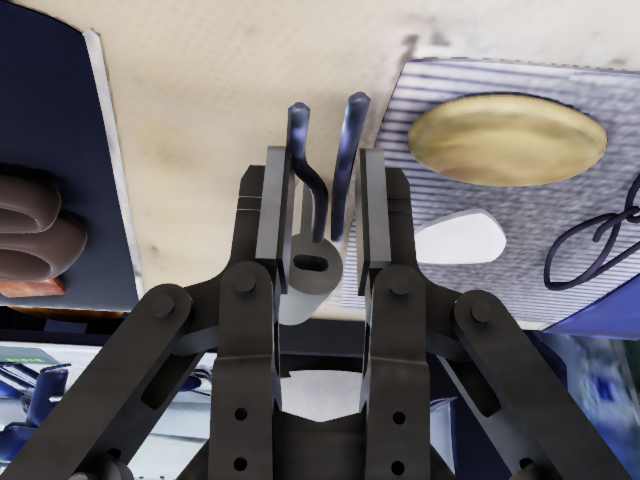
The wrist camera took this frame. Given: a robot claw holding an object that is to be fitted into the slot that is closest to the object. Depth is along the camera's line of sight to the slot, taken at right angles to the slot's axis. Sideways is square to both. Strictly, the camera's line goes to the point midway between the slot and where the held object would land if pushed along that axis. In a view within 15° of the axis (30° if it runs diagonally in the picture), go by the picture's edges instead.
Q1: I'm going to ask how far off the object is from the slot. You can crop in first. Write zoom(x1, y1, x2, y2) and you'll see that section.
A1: zoom(270, 160, 410, 300)
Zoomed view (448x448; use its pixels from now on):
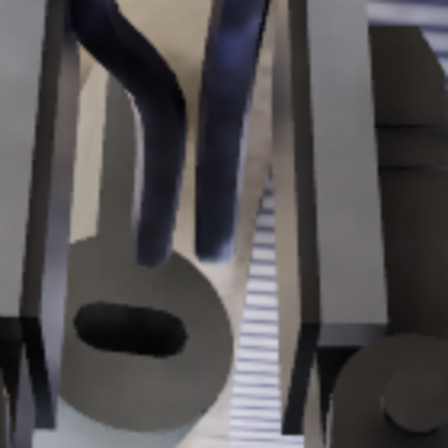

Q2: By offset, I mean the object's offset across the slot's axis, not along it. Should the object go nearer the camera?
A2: Yes

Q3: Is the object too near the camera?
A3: No

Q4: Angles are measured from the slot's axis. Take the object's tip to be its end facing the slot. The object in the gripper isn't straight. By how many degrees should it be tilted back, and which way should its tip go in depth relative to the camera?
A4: 8°, tip toward the camera

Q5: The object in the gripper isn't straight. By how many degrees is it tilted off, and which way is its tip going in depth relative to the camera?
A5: 8°, tip away from the camera

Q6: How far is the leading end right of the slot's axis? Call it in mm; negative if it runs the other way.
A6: +0.1

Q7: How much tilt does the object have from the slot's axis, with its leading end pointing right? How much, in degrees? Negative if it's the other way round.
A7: +13

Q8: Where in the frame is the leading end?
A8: (181, 258)

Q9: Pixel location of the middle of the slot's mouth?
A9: (131, 329)

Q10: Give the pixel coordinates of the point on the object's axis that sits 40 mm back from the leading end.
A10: (205, 55)

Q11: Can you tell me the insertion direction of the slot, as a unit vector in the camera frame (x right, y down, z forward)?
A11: [-0.31, 0.46, 0.84]

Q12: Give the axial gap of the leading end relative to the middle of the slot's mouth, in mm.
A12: 13.4 mm

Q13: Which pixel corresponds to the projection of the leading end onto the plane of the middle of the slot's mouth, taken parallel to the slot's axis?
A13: (146, 308)

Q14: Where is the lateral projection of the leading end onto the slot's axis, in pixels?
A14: (165, 280)
